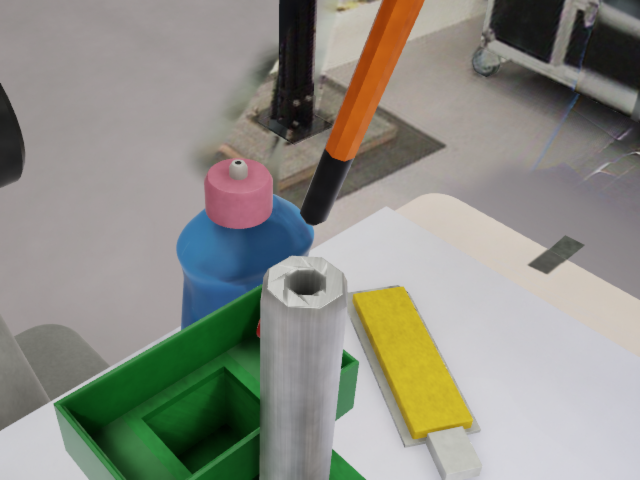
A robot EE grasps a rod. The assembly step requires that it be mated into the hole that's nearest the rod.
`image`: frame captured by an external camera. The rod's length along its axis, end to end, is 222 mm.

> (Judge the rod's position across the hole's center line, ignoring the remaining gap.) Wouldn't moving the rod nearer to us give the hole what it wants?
No

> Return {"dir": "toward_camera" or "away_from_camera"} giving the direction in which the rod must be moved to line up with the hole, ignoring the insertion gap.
{"dir": "away_from_camera"}

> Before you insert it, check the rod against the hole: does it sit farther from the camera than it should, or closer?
Closer

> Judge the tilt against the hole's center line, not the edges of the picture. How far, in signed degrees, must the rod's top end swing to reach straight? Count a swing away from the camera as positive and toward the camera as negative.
+15°

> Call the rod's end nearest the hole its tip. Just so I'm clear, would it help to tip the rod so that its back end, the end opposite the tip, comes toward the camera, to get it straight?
No

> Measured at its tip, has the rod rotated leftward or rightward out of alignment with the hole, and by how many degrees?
Leftward, 12°

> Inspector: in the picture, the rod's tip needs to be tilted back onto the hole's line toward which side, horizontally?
Right
